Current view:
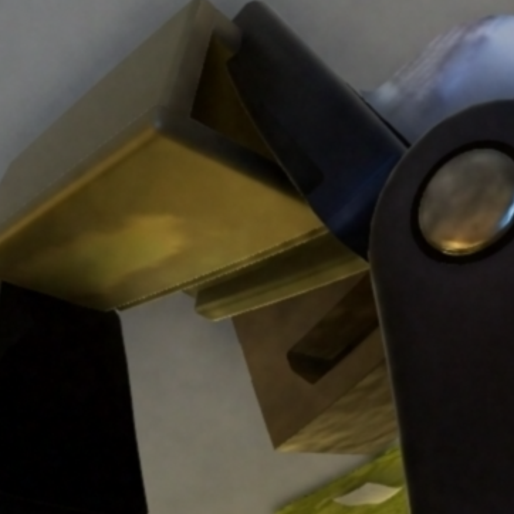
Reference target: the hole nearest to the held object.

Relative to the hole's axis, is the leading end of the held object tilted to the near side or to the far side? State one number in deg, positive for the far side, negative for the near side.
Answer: 1
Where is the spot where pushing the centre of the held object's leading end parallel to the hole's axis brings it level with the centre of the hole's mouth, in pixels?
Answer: [373, 299]
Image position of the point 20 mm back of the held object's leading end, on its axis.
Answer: [206, 209]
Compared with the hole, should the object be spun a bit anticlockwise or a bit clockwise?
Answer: anticlockwise
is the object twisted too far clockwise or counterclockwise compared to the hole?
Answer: clockwise
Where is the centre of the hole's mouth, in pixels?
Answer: [375, 296]
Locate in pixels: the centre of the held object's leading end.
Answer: [301, 273]
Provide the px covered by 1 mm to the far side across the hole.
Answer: 4.3
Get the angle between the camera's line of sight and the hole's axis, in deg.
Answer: 41
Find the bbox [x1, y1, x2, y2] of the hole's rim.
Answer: [287, 187, 466, 380]
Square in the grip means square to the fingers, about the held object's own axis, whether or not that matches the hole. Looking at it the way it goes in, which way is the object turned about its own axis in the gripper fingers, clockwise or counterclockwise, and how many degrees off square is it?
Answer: 25° clockwise
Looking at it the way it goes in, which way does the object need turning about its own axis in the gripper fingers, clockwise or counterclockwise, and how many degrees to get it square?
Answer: 25° counterclockwise
